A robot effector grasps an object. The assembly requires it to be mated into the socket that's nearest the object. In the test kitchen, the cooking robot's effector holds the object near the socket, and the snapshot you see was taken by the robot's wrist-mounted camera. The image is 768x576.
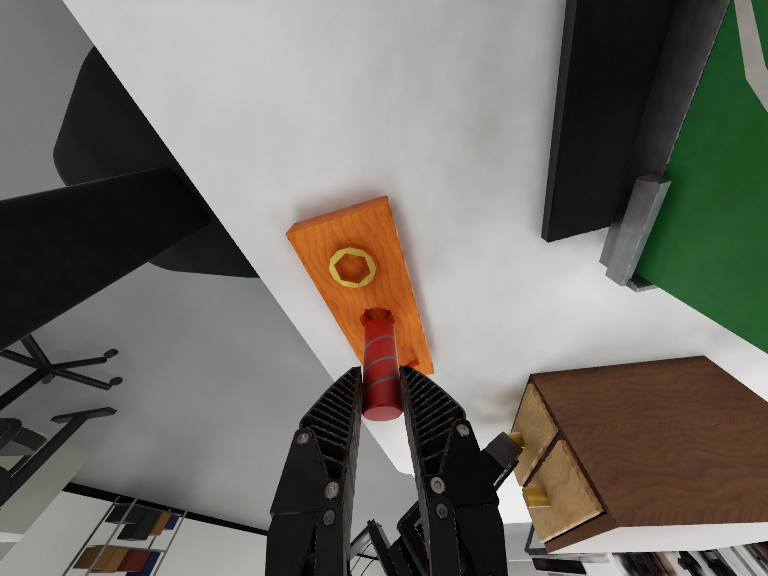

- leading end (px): [379, 327]
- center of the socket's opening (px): [377, 319]
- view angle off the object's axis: 51 degrees
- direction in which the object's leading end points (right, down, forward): [-0.05, -0.65, 0.76]
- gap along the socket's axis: 5.5 mm
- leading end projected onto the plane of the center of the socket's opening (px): [379, 322]
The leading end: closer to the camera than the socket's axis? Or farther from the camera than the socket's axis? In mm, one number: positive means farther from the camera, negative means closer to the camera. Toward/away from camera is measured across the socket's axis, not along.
3.1
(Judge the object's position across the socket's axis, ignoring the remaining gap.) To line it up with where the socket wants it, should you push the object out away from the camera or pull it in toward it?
Pull in
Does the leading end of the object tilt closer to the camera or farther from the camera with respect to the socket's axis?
closer
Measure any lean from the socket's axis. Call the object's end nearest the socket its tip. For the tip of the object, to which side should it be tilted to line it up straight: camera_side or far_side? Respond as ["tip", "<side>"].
["tip", "far_side"]
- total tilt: 5 degrees
